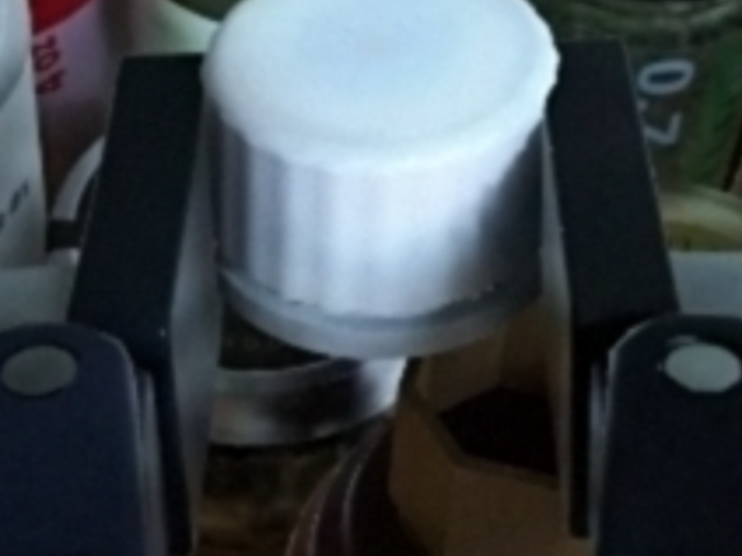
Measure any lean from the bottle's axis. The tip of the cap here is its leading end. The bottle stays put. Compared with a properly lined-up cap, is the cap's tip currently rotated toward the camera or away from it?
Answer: The tip is rotated 7° toward the camera.

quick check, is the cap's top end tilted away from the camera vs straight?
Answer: yes

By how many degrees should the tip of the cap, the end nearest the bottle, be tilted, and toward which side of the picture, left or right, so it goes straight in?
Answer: 5° to the left

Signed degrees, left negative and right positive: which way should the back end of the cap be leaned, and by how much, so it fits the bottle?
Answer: +5°

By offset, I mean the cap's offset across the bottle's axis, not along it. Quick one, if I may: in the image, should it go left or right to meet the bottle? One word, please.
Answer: right

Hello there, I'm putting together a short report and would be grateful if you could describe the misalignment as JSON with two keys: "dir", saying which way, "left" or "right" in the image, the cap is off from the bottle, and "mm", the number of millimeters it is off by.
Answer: {"dir": "left", "mm": 14}

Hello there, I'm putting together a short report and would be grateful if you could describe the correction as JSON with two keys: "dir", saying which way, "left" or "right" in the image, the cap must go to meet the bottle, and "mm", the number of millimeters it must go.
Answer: {"dir": "right", "mm": 14}
